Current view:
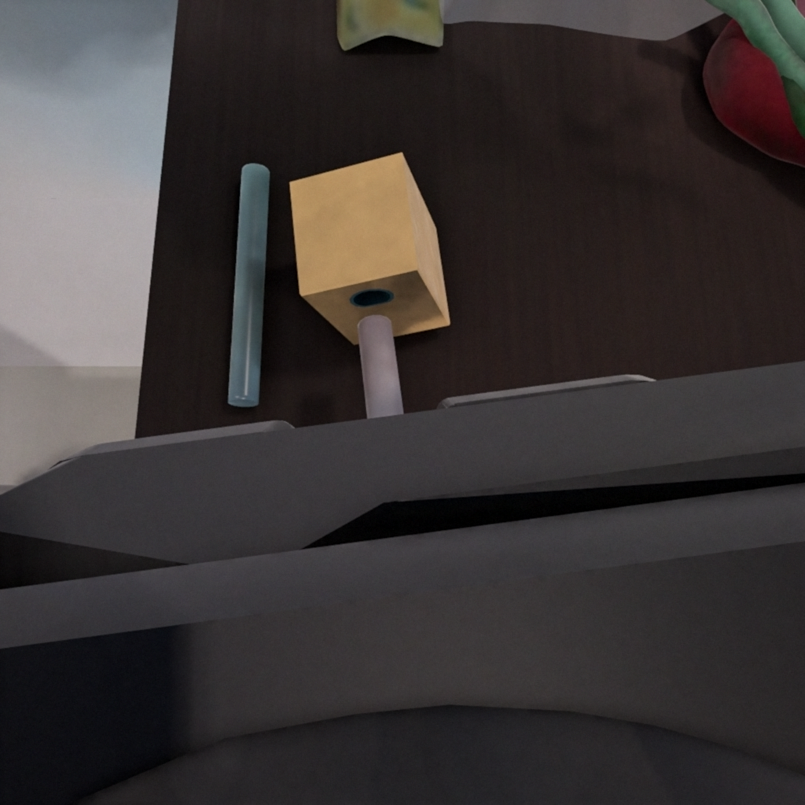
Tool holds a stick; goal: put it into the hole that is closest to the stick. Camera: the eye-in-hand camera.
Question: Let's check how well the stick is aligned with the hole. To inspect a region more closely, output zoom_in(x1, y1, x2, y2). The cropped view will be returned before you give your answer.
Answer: zoom_in(300, 200, 540, 440)
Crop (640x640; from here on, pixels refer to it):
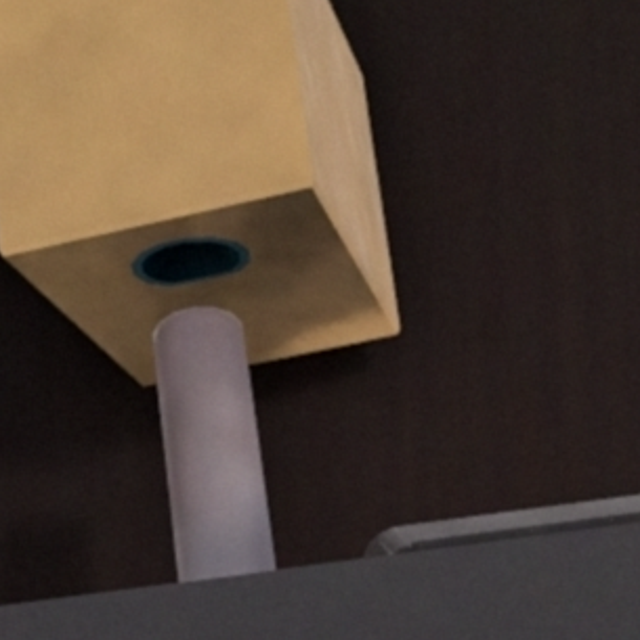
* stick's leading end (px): (198, 333)
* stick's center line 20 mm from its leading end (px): (223, 539)
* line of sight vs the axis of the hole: 67°
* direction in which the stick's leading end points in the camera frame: [-0.12, -0.87, 0.48]
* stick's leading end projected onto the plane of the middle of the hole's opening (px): (188, 255)
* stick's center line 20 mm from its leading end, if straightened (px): (225, 562)
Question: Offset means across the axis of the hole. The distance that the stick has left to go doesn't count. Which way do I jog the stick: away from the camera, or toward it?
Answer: away
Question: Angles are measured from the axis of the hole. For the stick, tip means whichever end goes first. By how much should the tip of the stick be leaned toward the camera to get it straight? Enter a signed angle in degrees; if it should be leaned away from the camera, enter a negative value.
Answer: 14°
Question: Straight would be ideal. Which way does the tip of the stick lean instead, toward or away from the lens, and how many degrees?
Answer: Away from the lens, 14°
